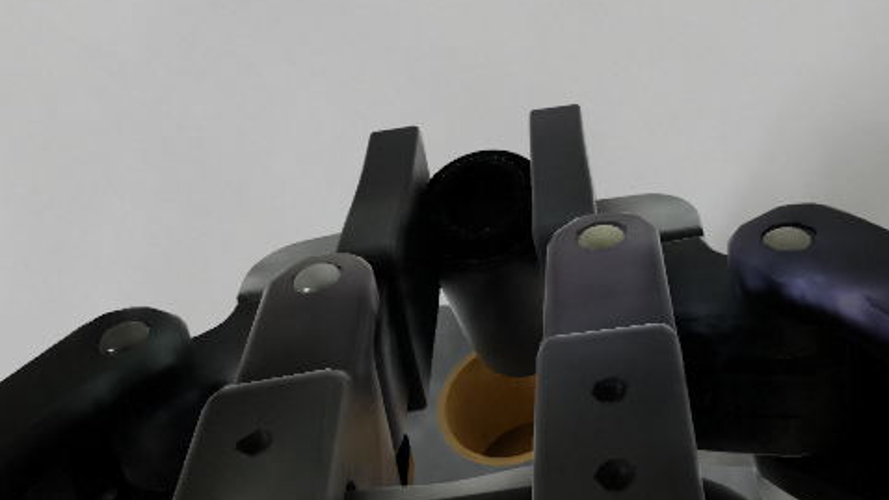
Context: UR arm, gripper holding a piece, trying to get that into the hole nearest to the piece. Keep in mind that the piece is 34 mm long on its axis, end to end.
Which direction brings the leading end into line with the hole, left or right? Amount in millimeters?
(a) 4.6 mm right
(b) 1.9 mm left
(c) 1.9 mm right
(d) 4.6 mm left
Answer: d
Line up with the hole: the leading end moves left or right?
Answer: Left
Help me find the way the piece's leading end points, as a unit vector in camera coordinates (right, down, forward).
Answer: [0.17, 0.75, 0.64]
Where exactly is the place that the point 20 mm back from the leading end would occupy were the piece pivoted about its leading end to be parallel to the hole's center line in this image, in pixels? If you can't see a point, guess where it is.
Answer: [497, 232]
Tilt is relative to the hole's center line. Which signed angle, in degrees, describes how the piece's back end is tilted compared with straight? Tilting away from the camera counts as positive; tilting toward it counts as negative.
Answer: -11.4°
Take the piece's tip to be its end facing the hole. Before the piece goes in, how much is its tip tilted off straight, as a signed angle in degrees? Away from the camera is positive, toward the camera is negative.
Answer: +11.4°
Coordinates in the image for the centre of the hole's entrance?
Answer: [511, 396]
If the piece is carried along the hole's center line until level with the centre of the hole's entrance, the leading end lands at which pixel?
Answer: [539, 390]
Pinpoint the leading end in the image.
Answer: [522, 328]
